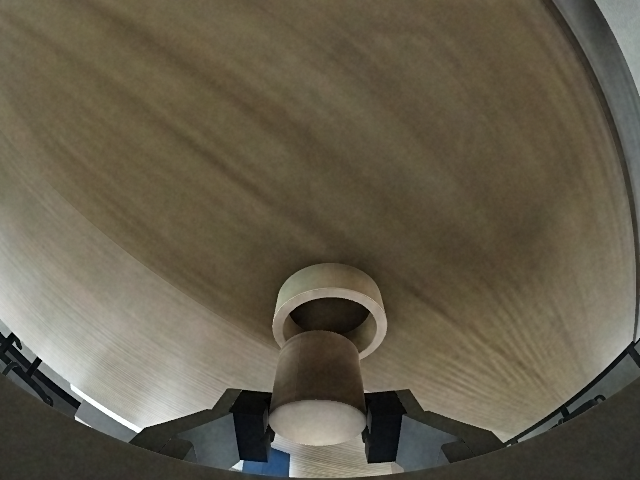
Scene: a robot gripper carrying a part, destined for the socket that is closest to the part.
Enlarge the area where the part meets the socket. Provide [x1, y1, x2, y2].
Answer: [200, 220, 410, 430]
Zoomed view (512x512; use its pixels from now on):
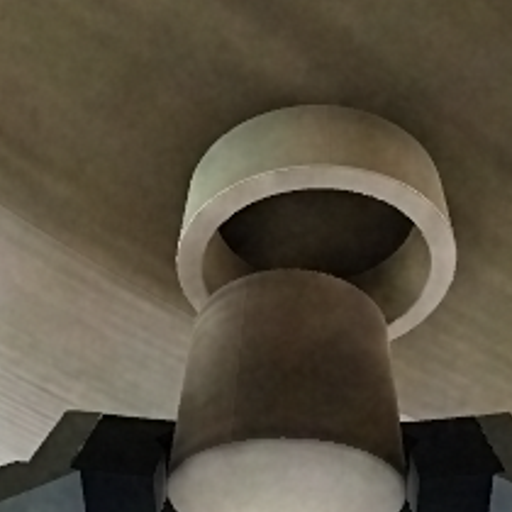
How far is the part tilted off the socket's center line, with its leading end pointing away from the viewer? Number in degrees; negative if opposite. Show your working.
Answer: If it were straight, the part would be seen about 52° from end-on
It's seen about 46° from end-on
Its tail end leans 52 - 46 = 6° toward the viewer, so its leading end points away from the viewer
=> 6
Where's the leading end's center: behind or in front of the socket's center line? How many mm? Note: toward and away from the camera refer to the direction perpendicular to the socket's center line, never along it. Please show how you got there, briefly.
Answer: Leading end at x=290, y=338, socket at x=317, y=276
Gap along the axis ≈ 3.1 mm
Pushed straight in, it lands at x=290, y=322
Its miss has a component of 46.3 px away from the viewer
Scale that way ≈ 4.34 px/mm
Offset = 46.3 / 4.34 = 10.7 mm
=> behind, 10.7 mm
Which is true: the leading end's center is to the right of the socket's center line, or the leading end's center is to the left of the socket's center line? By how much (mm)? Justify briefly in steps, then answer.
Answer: Leading end at x=290, y=338, socket at x=317, y=276
Gap along the axis ≈ 3.1 mm
Pushed straight in, it lands at x=290, y=322
Its miss has a component of 26.9 px to the left
Scale that way ≈ 6.78 px/mm
Offset = 26.9 / 6.78 = 4.0 mm
=> left, 4.0 mm
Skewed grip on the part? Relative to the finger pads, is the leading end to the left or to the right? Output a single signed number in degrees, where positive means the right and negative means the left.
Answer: 0
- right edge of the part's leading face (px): x=387, y=336
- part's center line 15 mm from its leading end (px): x=288, y=416
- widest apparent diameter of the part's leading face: 194 px
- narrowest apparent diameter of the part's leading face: 130 px
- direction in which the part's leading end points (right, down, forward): [0.01, -0.37, 0.93]
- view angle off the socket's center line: 47°
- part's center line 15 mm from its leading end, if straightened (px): x=289, y=422
